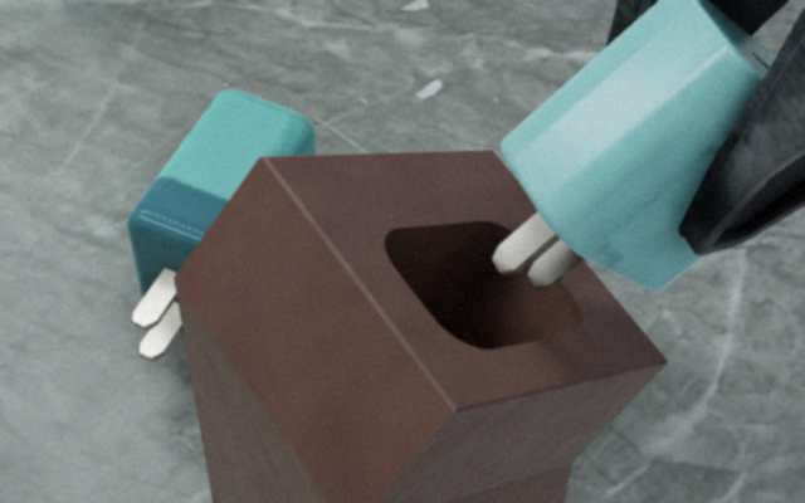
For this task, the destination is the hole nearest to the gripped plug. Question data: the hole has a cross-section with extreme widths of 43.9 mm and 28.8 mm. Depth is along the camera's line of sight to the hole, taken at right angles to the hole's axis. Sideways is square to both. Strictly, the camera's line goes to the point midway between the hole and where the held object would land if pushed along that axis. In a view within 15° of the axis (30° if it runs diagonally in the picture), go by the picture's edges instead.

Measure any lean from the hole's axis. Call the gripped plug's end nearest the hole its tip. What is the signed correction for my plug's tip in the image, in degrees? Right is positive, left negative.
9°

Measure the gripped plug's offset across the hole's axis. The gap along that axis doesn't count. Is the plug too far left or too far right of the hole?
right

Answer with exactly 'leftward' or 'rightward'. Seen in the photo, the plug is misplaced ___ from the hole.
rightward

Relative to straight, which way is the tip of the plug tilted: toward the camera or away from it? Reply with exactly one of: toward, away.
toward

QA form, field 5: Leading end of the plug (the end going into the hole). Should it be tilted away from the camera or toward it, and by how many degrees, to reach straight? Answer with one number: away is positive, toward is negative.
11°

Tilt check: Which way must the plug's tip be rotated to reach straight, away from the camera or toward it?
The tip must be rotated 11° away from the camera.
